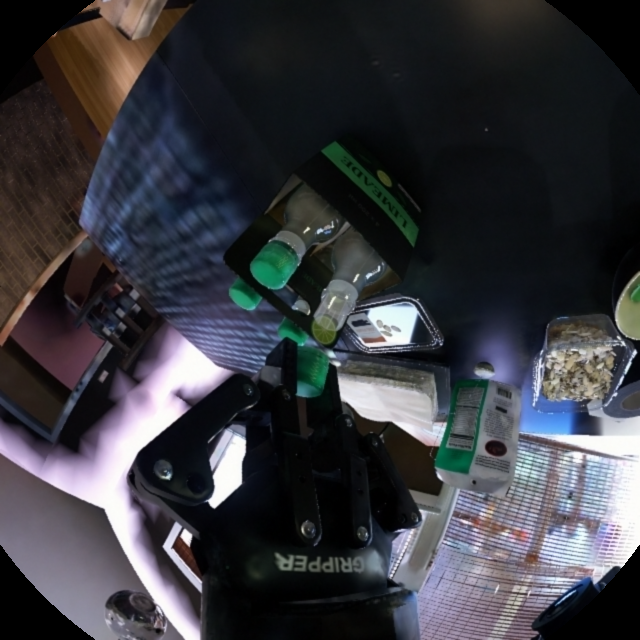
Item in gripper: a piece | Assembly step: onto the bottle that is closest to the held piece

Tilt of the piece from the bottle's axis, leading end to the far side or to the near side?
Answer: far side
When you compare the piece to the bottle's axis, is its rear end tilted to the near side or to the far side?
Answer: near side
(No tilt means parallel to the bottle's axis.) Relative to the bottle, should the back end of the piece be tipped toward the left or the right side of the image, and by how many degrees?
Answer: Toward the left side, 11 degrees
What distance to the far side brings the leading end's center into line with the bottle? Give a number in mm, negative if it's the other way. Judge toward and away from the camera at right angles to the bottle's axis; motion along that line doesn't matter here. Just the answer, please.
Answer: 9.9
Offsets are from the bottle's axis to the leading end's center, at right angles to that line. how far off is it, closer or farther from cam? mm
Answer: closer, 9.9 mm
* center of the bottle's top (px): [327, 321]
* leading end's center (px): [308, 357]
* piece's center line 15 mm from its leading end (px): [302, 379]
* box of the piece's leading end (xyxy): [287, 345, 329, 367]
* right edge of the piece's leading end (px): [328, 363]
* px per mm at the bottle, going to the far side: 0.7
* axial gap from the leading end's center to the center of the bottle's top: 33.4 mm
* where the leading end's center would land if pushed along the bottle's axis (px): [330, 314]
